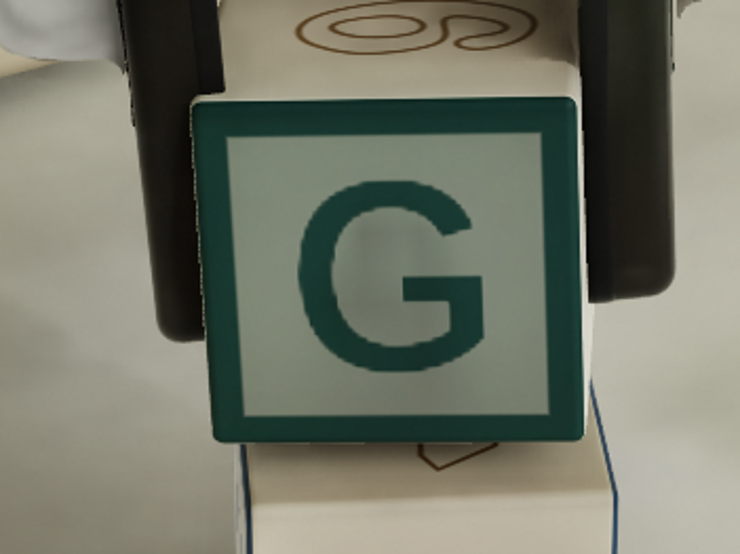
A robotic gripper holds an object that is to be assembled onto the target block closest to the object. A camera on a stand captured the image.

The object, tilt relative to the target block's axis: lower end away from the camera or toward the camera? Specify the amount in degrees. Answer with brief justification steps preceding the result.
If it were straight, the object would be seen about 60° from end-on
It's seen about 64° from end-on
Its upper end leans 64 - 60 = 4° away from the camera, so its lower end points toward the camera
Answer: Toward, 4 degrees
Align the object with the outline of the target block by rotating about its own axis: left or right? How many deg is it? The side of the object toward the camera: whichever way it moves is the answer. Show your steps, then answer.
Across its lower end, its midline runs from (229, 365) to (591, 362)
Matched to the target block, that would run from (228, 376) to (590, 351)
So it's rolled about 8° left
Answer: Right, 8 degrees
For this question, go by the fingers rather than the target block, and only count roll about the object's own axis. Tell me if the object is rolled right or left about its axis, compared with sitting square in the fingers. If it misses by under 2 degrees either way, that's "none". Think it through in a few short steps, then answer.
Across its lower end, its midline runs from (229, 365) to (591, 362)
Square in the fingers, that would run from (228, 376) to (590, 351)
So it's rolled about 8° left
Answer: Left
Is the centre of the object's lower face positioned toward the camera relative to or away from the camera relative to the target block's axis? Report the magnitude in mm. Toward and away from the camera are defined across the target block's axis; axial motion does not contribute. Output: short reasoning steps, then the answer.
Lower end at (409, 364), target block at (417, 405)
Gap along the axis ≈ 2.9 mm
Pushed straight on, it lands at (409, 394)
Its miss has a component of 11.6 px away from the camera
Scale that way ≈ 6.15 px/mm
Offset = 11.6 / 6.15 = 1.9 mm
Answer: Away, 1.9 mm
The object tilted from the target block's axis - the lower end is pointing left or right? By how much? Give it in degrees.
Right, 2 degrees
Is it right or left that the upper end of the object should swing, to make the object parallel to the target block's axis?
Right
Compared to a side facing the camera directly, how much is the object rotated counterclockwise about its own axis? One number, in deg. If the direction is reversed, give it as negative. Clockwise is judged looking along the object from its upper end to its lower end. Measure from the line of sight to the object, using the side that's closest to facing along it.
-5
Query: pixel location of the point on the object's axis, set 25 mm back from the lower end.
(397, 84)
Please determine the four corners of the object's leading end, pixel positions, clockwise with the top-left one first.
(247, 288), (596, 284), (586, 446), (210, 448)
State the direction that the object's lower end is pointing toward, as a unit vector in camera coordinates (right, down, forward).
[0.07, 0.89, 0.45]
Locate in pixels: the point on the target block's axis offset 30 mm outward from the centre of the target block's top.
(417, 79)
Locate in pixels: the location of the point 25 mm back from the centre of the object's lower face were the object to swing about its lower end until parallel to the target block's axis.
(408, 93)
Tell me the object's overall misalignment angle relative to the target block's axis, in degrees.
4 degrees
